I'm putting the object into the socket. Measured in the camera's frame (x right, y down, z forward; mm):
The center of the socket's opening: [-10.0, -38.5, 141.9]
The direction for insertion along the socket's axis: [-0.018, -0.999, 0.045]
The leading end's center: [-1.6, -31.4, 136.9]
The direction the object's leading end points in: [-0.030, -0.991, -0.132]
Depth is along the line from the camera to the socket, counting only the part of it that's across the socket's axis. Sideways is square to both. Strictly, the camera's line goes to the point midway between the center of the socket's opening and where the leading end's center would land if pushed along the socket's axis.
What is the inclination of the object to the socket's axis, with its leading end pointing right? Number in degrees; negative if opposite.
-1
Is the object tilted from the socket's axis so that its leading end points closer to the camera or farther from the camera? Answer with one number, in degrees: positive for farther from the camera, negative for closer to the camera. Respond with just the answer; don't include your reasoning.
-10
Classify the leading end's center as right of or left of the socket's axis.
Right
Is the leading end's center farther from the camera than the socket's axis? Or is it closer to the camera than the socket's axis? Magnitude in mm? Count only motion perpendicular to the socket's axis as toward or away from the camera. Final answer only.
Closer, 5 mm
